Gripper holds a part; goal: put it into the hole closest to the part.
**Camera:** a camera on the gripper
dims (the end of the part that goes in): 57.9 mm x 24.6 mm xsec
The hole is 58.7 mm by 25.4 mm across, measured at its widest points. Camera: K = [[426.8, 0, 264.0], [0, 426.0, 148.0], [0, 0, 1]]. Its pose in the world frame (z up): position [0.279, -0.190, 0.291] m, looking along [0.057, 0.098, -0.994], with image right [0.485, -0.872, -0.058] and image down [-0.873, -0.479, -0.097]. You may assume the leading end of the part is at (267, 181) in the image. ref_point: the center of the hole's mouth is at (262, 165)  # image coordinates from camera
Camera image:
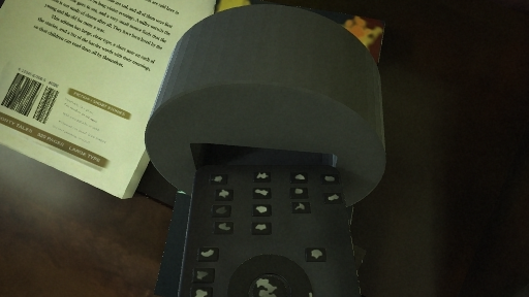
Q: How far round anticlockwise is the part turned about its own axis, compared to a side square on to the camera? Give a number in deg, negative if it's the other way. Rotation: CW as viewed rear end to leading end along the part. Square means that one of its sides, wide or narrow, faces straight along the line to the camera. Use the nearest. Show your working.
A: Across its leading end, its midline runs from (203, 181) to (331, 181)
Square to the camera, that would run from (203, 181) to (331, 180)
So it's rolled about 1° clockwise
Answer: -1
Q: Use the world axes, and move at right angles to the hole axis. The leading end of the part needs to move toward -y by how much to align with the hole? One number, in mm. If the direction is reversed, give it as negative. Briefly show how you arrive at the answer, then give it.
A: Move to the right ≈ -2.6 mm, along [0.37, -0.93, -0.06]
Move away from the viewer ≈ -4.8 mm, along [-0.49, -0.14, -0.86]
y: -2.6 × -0.93 + -4.8 × -0.14 = 3.1 mm
Answer: -3.1
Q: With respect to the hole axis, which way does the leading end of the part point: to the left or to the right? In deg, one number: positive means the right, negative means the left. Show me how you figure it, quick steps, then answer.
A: Leading end at (267, 181)
30 mm back along its center line: (268, 244)
If it were straight, that would be at (258, 248)
The difference has a component of 8.6 px to the right
At about 2.67 px/mm, that's 8.6 / 2.67 = 3.2 mm
Its rear end leans asin(3.2 / 30) = 6° that way, so its leading end points to the left
Answer: -6
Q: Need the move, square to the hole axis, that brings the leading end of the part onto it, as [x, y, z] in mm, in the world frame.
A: [1.4, 3.1, 4.3]
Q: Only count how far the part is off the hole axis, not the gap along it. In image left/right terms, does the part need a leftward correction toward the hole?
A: Yes
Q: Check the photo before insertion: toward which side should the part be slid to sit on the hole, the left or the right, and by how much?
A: The left, 2.6 mm
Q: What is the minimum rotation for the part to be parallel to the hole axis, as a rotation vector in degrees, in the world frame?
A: [0, -8, -6]
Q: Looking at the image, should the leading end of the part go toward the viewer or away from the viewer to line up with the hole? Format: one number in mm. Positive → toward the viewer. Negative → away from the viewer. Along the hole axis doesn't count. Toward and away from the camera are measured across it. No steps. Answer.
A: +4.8
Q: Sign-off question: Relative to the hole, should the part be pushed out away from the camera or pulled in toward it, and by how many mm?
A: In toward the camera, 4.8 mm
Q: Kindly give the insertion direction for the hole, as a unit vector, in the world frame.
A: [0.79, 0.35, -0.50]
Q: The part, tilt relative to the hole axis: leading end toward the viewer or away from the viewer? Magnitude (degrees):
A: Away, 8°
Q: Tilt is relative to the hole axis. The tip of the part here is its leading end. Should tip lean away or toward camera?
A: toward
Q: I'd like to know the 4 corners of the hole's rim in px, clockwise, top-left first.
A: (188, 141), (338, 154), (330, 187), (197, 175)
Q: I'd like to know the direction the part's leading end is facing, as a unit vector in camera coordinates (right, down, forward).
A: [-0.01, -0.73, 0.68]
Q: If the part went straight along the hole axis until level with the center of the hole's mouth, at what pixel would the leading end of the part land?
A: (268, 172)
